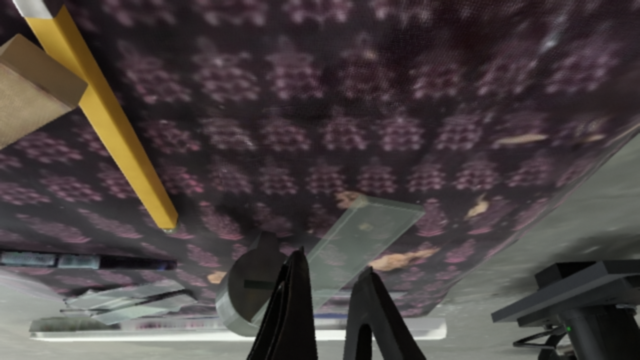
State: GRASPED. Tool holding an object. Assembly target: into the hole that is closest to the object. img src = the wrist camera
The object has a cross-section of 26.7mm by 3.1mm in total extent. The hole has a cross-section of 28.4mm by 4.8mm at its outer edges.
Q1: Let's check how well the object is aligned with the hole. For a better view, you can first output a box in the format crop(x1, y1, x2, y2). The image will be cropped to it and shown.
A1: crop(180, 170, 370, 360)
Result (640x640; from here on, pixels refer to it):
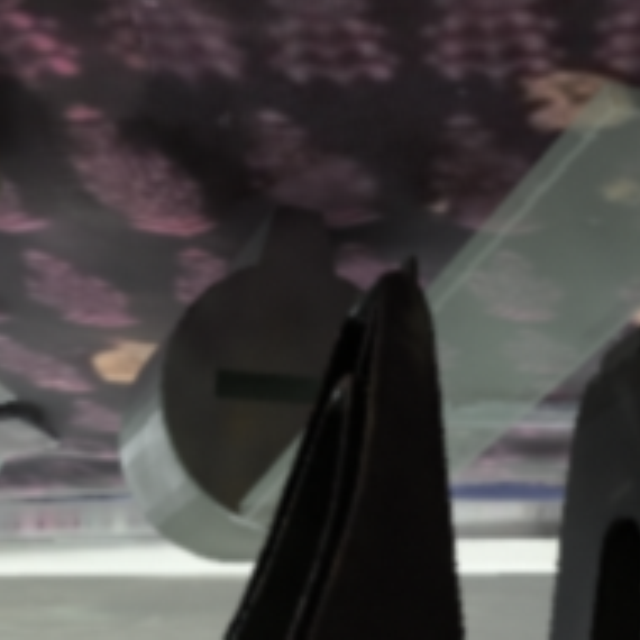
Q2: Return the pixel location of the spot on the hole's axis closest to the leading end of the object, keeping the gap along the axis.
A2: (331, 359)
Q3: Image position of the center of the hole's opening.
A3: (295, 389)
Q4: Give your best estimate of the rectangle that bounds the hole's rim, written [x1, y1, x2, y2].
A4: [214, 369, 371, 408]
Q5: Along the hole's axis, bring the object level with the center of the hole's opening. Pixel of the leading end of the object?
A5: (286, 533)
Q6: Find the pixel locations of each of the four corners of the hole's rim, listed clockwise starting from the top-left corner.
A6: (216, 369), (371, 381), (371, 408), (214, 397)
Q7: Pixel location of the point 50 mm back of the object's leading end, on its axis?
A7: (472, 365)
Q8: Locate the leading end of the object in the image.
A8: (323, 513)
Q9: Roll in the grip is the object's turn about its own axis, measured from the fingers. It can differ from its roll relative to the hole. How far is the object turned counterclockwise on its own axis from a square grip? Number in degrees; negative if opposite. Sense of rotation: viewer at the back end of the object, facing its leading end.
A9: 11.5
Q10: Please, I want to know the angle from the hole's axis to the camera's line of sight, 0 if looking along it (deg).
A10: 23.4 degrees
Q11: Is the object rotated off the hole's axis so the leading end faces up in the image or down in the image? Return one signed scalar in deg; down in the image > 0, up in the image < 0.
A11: 10.6
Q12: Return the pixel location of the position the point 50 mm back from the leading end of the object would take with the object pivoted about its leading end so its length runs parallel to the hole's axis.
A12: (463, 436)
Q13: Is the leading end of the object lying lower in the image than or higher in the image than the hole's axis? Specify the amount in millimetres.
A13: Lower, 23.7 mm
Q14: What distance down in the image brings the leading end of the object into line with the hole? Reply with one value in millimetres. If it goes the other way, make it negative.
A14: -23.7
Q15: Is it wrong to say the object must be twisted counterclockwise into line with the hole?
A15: Yes
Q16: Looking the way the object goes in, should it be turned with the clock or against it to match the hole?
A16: With it
